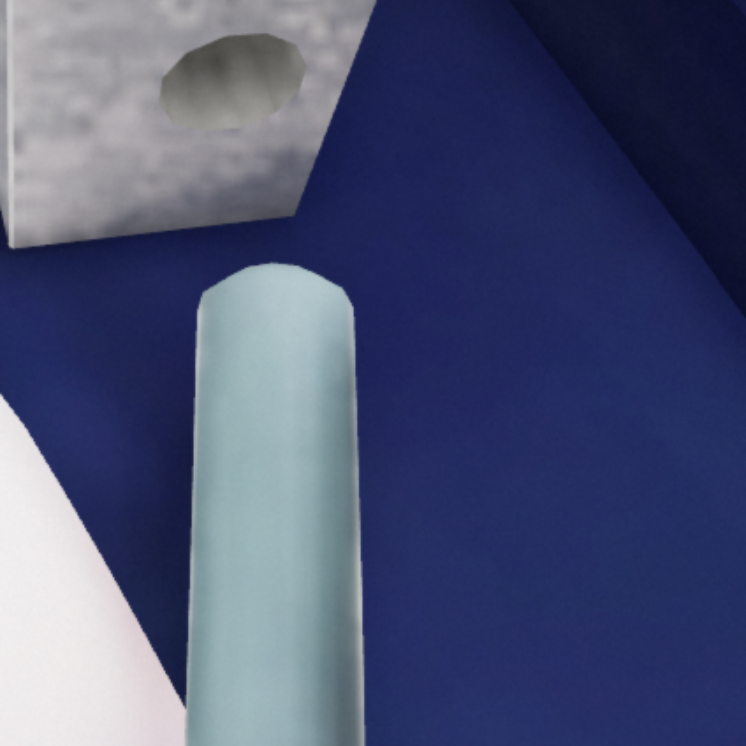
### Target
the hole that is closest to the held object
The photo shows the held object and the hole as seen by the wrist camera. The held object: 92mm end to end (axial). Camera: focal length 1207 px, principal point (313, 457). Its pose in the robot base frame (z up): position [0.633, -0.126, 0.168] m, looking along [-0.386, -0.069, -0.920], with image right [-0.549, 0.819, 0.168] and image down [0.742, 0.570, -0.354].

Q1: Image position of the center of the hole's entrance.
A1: (233, 84)
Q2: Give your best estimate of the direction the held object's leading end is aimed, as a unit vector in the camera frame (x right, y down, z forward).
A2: [0.00, -0.93, 0.38]
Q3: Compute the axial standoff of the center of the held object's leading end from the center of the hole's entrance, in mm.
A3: 28.4
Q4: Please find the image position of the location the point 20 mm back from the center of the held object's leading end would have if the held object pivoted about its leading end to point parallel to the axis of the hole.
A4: (322, 446)
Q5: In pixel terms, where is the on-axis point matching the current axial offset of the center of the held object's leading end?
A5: (292, 285)
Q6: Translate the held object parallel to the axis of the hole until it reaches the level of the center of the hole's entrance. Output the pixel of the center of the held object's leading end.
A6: (217, 87)
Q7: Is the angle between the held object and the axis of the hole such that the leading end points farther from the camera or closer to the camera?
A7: Farther
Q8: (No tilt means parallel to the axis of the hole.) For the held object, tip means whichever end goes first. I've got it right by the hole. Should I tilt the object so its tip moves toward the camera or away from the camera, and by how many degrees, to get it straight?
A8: Tip toward the camera, 6°
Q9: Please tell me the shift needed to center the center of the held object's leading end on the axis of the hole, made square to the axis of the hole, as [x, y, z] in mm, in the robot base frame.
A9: [-1.5, 1.3, 0.2]
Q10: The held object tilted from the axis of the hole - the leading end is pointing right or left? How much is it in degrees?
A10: 15 degrees right
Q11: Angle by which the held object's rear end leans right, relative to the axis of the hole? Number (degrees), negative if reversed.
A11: -15
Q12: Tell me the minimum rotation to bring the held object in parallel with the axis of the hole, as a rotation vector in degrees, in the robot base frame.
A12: [-1, 1, 16]
